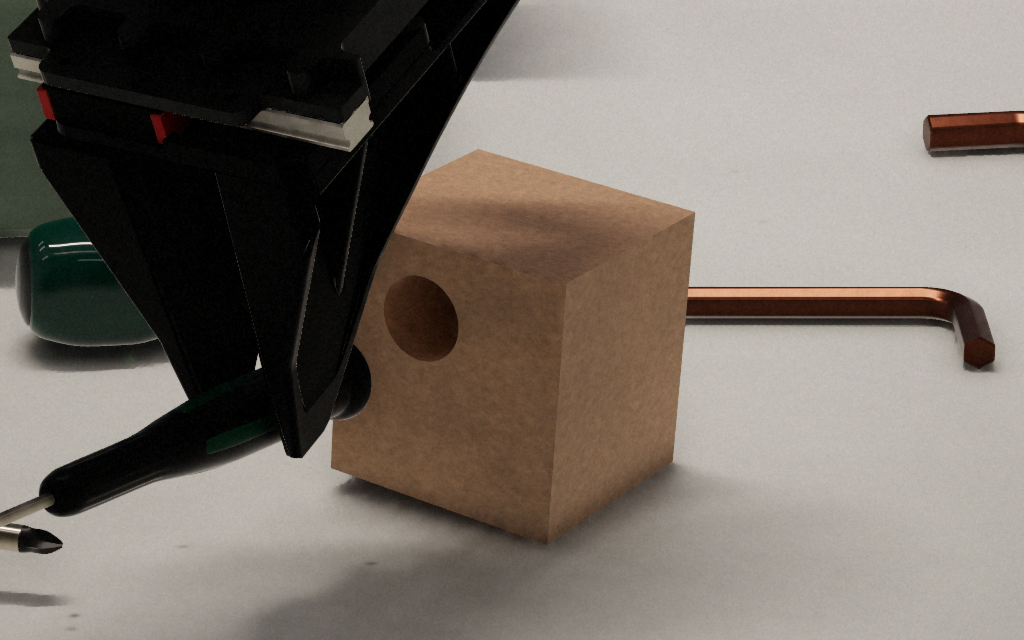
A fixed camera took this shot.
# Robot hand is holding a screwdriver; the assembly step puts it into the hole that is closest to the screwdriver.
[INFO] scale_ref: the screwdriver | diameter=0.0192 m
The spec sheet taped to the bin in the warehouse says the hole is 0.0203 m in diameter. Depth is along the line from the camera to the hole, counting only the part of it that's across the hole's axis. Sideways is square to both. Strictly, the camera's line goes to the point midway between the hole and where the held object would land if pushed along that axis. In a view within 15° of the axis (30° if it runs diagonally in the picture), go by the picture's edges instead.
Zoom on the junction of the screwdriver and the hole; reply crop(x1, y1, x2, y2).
crop(190, 150, 570, 530)
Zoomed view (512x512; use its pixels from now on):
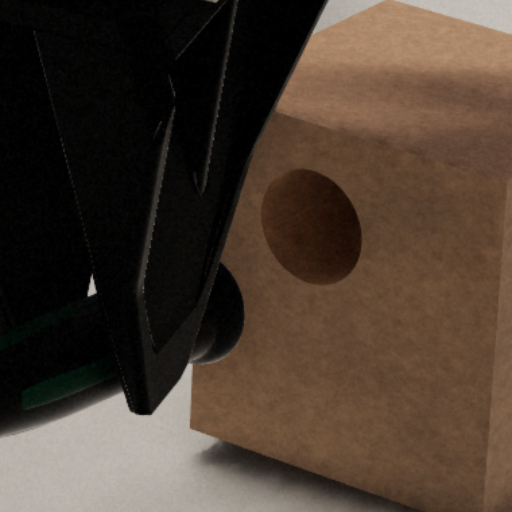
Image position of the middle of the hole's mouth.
(311, 227)
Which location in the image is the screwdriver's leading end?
(202, 303)
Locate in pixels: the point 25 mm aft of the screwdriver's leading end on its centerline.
(110, 342)
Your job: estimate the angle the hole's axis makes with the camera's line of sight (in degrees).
40
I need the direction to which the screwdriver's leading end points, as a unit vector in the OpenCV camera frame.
[0.53, -0.23, 0.81]
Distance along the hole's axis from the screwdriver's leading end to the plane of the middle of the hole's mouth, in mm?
27.3 mm
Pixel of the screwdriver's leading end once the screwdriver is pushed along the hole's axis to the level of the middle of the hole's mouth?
(297, 251)
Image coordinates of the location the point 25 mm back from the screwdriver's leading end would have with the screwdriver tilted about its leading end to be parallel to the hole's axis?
(108, 353)
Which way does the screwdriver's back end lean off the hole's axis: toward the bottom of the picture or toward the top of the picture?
up
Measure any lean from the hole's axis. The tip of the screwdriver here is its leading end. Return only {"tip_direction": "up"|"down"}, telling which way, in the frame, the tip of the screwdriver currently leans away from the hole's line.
{"tip_direction": "down"}
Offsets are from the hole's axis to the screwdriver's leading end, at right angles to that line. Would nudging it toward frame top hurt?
No
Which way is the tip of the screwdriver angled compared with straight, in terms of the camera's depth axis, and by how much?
Away from the camera, 3°
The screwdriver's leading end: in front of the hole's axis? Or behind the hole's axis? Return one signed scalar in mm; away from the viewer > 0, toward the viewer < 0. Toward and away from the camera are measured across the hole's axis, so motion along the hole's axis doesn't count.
5.0
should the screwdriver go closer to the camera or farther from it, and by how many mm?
closer to the camera, 5.0 mm
